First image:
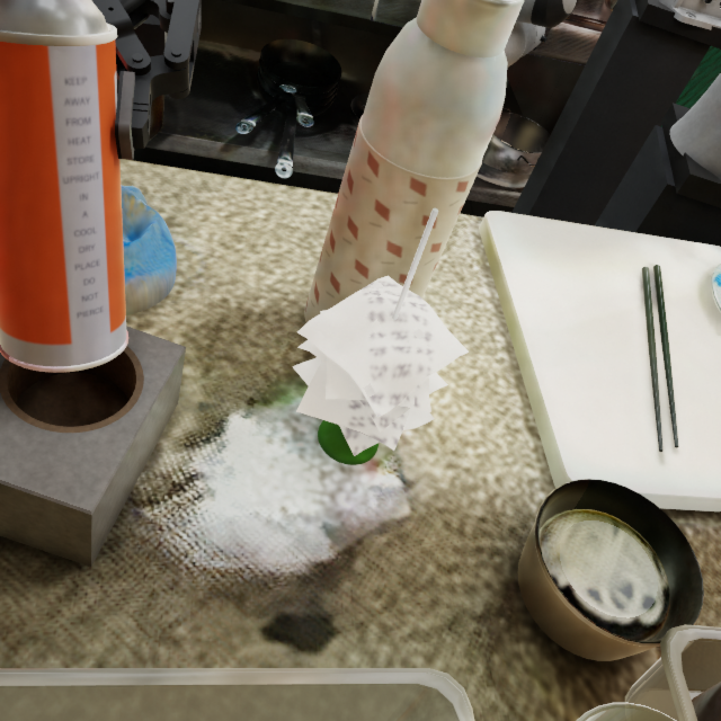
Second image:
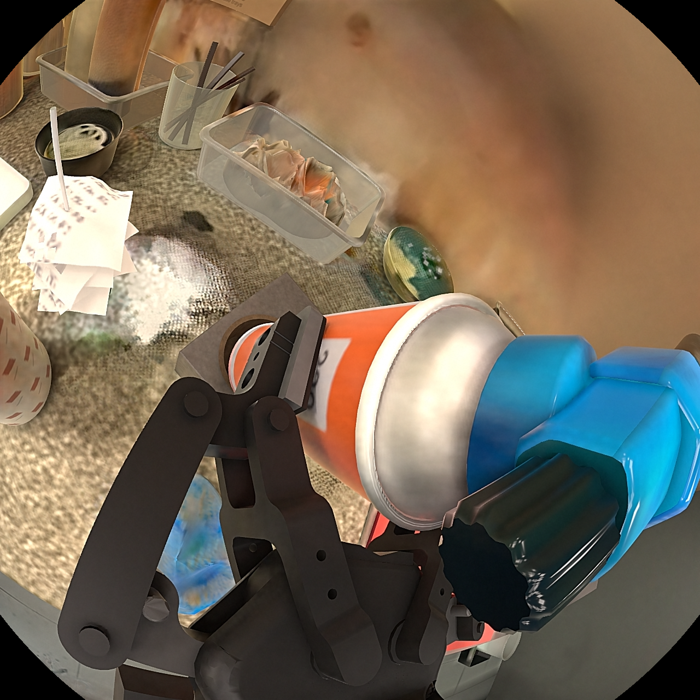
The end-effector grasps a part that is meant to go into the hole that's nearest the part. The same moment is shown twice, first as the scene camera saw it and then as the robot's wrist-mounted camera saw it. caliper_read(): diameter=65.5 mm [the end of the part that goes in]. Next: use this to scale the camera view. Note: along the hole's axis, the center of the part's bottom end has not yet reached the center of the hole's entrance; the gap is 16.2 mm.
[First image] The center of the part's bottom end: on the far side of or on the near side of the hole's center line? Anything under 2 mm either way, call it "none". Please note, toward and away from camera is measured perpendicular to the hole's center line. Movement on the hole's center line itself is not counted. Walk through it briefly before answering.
The first image: leading end at (65, 341), hole at (73, 377)
The second image: leading end at (273, 369), hole at (265, 358)
Let g be the gap along the axis, d the offset away from the first image's camera, and s the offset to the right in the first image
s ≈ -3.7 mm
In the first image it looks 19.3 mm out along the axis: 0.63 g + 0.77 d = 19.3
In the second image it looks -0.1 mm out along the axis: 0.44 g - 0.76 d - 0.47 s = -0.1
Solving: g = 16.2 mm, d = 11.8 mm
Answer: far side
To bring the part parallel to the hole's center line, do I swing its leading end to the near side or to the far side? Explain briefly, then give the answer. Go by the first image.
Leading end at (65, 341)
50 mm back along its center line: (58, 255)
If it were straight, that would be at (63, 274)
The difference has a component of 22.5 px to the far side
At about 1.37 px/mm, that's 22.5 / 1.37 = 16.4 mm
Its back end leans asin(16.4 / 50) = 19° that way, so its leading end points to the near side
Answer: far side
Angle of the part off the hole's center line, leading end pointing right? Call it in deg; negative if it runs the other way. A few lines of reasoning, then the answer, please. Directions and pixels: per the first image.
Leading end at (65, 341)
50 mm back along its center line: (58, 255)
If it were straight, that would be at (63, 274)
The difference has a component of 5.2 px left
At about 2.14 px/mm, that's 5.2 / 2.14 = 2.4 mm
Its back end leans asin(2.4 / 50) = 3° that way, so its leading end points right
Answer: 3
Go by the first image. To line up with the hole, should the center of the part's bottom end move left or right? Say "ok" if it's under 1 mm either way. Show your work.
Leading end at (65, 341), hole at (73, 377)
Gap along the axis ≈ 16.2 mm
Pushed straight in, it lands at (65, 361)
Its miss has a component of 7.1 px left
Scale that way ≈ 1.94 px/mm
Offset = 7.1 / 1.94 = 3.7 mm
Answer: right
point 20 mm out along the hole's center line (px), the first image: (72, 353)
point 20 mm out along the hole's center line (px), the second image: (274, 351)
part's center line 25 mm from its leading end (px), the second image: (285, 372)
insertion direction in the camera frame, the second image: [-0.58, 0.29, 0.76]
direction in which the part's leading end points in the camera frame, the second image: [-0.53, -0.03, 0.85]
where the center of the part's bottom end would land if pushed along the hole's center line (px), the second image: (265, 374)
